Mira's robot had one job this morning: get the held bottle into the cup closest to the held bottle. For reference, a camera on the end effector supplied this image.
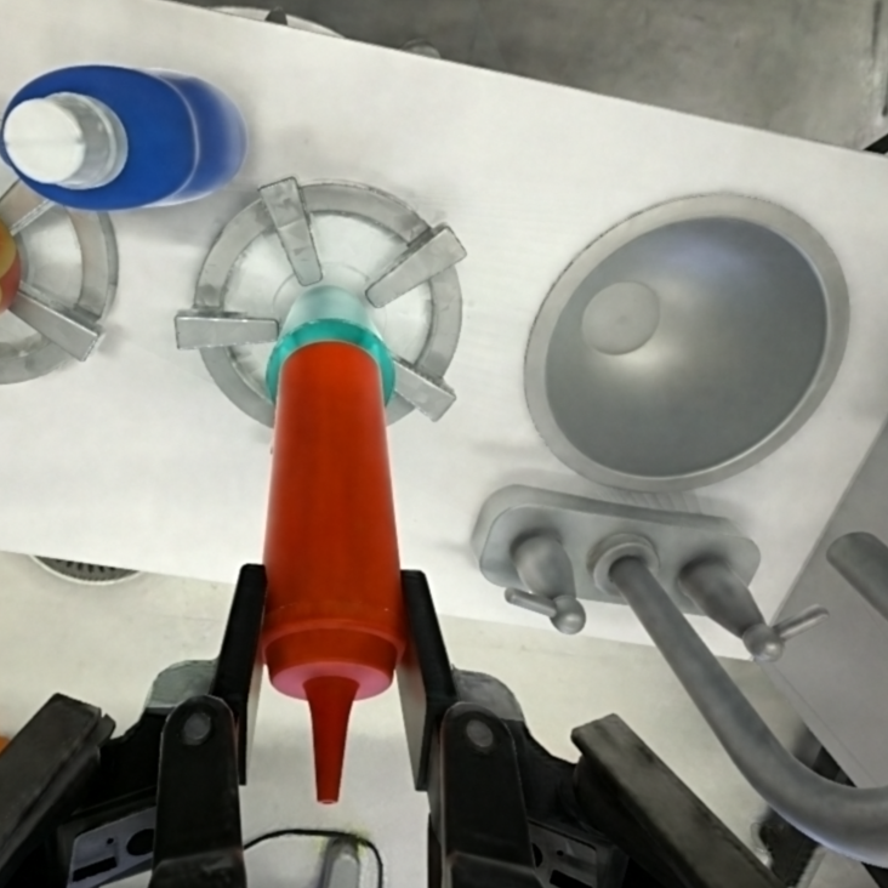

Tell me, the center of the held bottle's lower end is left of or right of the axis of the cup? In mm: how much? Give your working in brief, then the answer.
Leading end at (330,377), cup at (330,379)
Gap along the axis ≈ 12.5 mm
Pushed straight in, it lands at (329,363)
Its miss has a component of 0.4 px left
Scale that way ≈ 2.74 px/mm
Offset = 0.4 / 2.74 = 0.1 mm
Answer: 0.1 mm left
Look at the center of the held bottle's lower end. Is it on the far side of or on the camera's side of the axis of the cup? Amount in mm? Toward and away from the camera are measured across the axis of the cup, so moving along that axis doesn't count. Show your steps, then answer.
Leading end at (330,377), cup at (330,379)
Gap along the axis ≈ 12.5 mm
Pushed straight in, it lands at (329,363)
Its miss has a component of 16.8 px towards the camera
Scale that way ≈ 2.52 px/mm
Offset = 16.8 / 2.52 = 6.7 mm
Answer: 6.7 mm to the camera's side
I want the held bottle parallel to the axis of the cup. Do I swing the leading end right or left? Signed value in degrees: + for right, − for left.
-2
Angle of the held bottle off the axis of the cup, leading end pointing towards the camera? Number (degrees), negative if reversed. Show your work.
If it were straight, the held bottle would be seen about 24° from end-on
It's seen about 46° from end-on
Its tail end leans 46 - 24 = 22° away from the camera, so its leading end points towards the camera
Answer: 22
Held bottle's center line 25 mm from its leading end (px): (330,436)
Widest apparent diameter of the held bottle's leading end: 101 px
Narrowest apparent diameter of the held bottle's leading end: 70 px
